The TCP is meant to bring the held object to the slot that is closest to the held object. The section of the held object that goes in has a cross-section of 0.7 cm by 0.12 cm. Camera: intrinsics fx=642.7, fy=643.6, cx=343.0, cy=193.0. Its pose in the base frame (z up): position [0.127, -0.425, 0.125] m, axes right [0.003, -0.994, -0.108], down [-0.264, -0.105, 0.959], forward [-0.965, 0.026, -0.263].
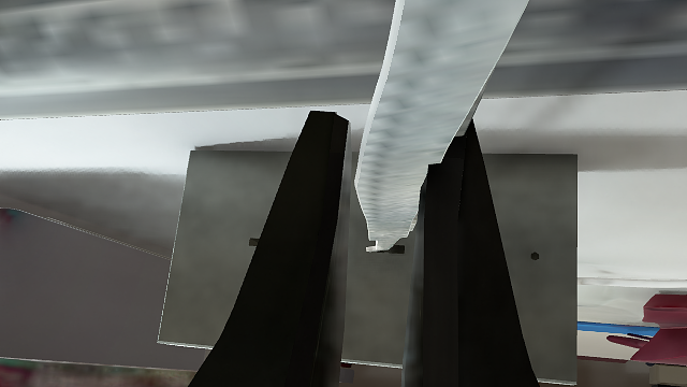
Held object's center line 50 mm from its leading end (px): [382, 225]
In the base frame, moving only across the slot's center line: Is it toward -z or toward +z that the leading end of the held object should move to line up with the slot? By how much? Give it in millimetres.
-z, 1 mm
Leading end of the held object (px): [377, 248]
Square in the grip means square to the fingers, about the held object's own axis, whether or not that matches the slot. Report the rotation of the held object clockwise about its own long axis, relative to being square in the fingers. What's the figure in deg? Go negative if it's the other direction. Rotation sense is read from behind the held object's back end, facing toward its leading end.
-11.6
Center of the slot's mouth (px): [390, 248]
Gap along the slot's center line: 6 mm
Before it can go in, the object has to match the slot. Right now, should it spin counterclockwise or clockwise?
clockwise
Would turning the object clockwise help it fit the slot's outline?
Yes.
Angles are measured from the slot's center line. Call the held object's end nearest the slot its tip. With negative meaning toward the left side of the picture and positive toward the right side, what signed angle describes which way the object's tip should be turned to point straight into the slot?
+12.2°
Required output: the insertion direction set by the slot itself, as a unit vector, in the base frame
[-0.97, -0.25, 0.00]
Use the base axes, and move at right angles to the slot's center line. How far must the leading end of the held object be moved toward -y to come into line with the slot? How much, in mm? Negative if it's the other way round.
2
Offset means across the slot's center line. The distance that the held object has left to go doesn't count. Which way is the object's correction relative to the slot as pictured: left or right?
Right
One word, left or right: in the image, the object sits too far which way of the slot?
left
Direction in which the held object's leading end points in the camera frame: [0.04, 0.18, 0.98]
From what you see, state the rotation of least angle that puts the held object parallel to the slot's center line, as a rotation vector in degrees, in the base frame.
[-1, 5, 13]
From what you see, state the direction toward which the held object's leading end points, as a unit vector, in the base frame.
[-1.00, -0.03, -0.09]
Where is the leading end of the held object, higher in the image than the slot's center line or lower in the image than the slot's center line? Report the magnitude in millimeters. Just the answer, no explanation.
Lower, 1 mm
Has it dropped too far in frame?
Yes
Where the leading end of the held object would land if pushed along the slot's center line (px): [382, 253]
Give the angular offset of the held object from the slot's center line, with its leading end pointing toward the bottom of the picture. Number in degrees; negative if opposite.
-6.5
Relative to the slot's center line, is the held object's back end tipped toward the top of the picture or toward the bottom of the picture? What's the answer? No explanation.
Down
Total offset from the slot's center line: 3 mm
